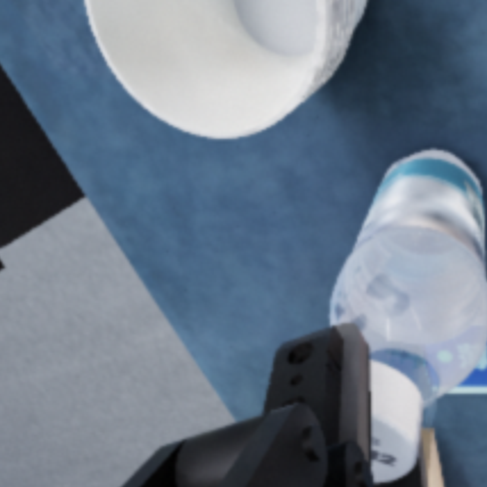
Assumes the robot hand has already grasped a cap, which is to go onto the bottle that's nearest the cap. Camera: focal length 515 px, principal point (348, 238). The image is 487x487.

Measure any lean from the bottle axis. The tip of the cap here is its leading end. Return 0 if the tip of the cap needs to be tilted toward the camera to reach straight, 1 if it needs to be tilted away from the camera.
1

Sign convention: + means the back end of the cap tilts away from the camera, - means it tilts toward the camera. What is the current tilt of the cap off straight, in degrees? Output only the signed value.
+7

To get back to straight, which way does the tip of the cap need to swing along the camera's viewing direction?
Away from the camera

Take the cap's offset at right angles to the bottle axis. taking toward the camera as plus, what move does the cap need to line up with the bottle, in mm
-11.7 mm

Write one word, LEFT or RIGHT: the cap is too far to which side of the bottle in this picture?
LEFT

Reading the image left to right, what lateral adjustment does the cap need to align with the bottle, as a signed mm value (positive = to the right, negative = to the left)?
+7.8 mm
